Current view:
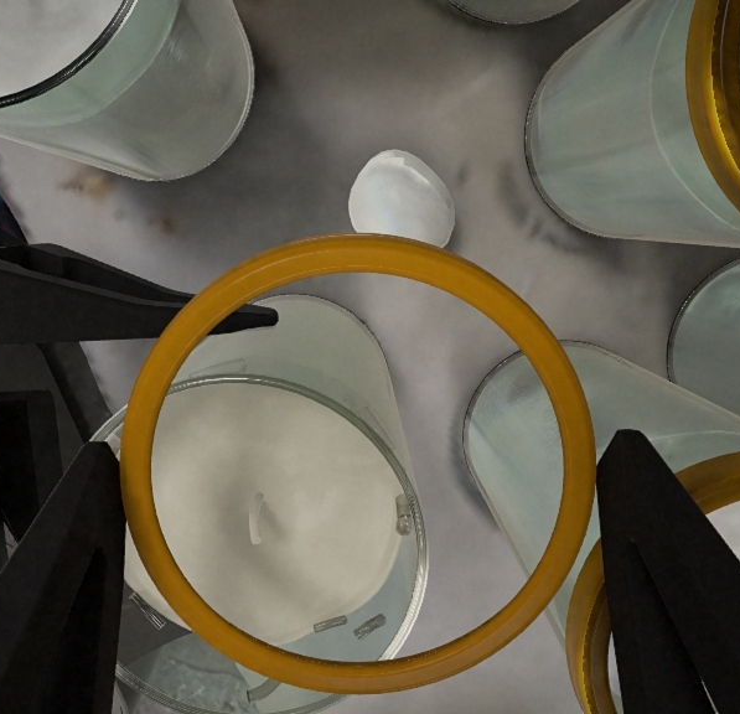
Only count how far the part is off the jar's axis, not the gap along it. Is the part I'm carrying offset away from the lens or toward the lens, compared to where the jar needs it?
It's offset toward the lens.
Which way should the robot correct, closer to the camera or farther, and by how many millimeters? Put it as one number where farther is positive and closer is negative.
+25.1 mm
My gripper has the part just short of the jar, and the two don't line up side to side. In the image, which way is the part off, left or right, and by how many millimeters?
Right, 16.7 mm
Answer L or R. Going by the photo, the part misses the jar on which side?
R
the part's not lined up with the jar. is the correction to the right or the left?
to the left
